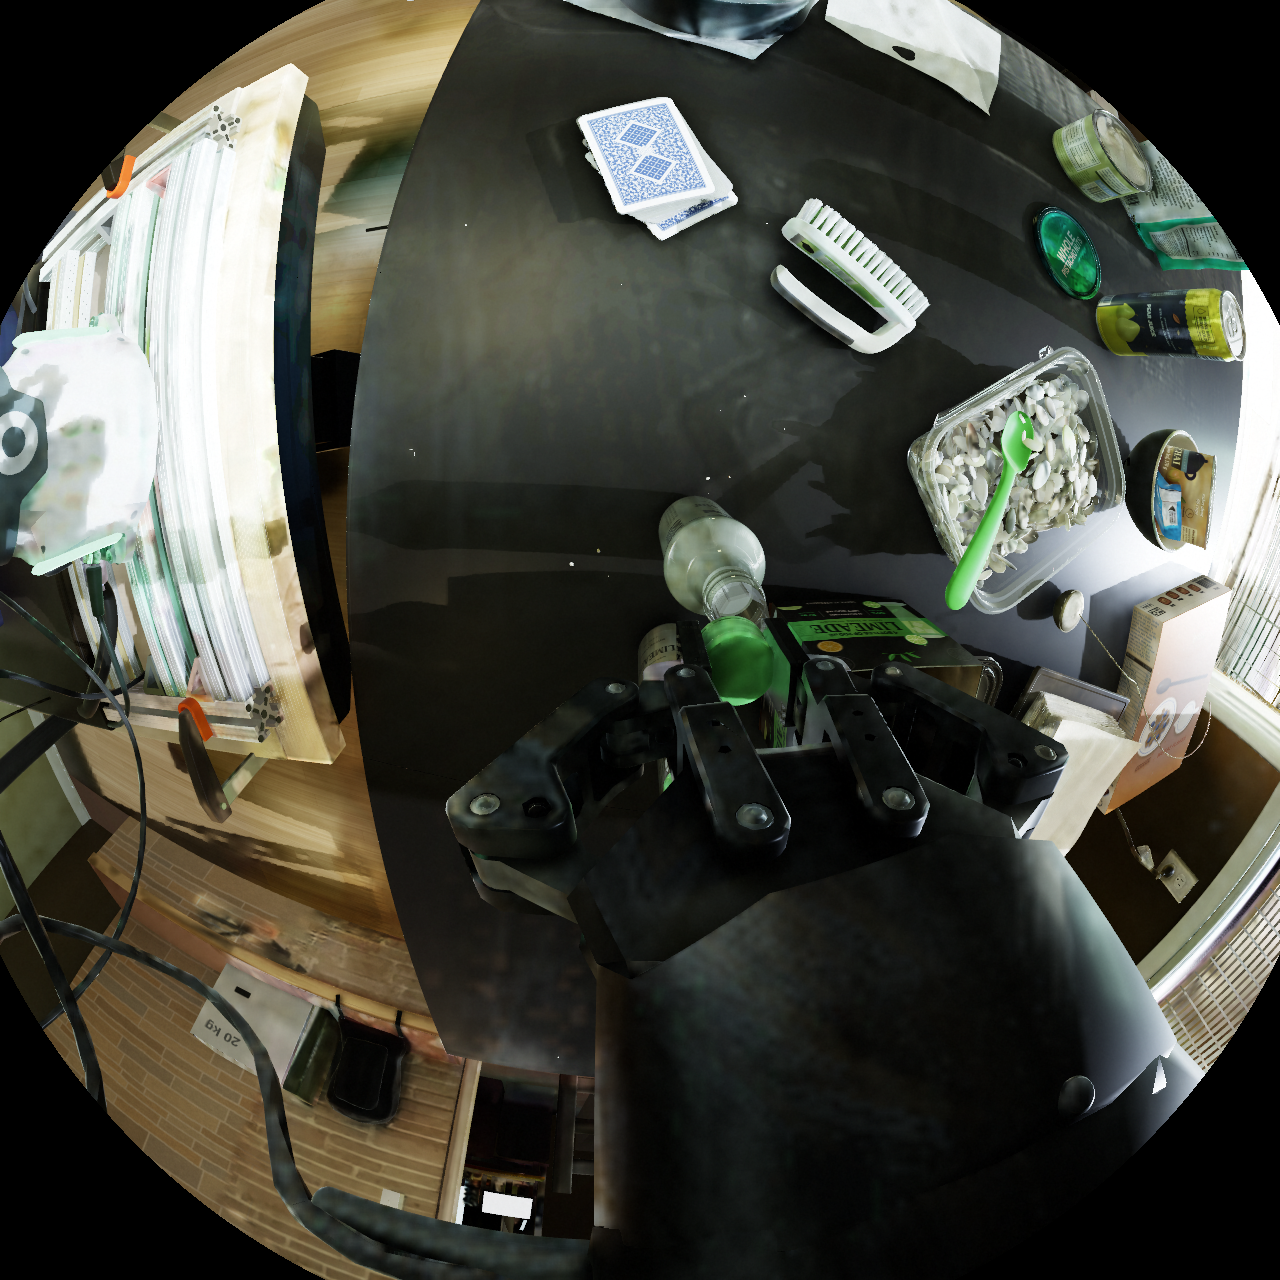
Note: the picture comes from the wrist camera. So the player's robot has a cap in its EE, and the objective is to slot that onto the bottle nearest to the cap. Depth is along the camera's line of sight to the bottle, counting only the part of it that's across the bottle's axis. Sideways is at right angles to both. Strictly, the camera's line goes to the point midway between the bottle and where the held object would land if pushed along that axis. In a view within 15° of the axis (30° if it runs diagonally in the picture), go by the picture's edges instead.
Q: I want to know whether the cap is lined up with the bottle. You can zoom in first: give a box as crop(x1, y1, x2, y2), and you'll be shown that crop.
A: crop(630, 520, 810, 700)
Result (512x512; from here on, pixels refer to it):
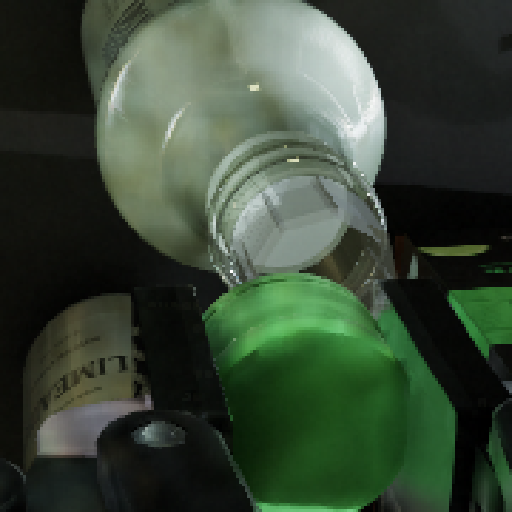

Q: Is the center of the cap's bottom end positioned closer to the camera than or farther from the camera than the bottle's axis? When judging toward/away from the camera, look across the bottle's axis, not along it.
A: Farther
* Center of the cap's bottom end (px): (283, 367)
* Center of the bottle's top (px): (323, 282)
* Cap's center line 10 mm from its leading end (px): (297, 404)
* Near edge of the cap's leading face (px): (241, 282)
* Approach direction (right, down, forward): [-0.01, -0.41, 0.91]
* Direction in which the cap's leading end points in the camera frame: [-0.01, -0.41, 0.91]
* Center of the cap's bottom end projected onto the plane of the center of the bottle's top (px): (268, 332)
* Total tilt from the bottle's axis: 0.3°
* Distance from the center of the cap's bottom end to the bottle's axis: 10 mm
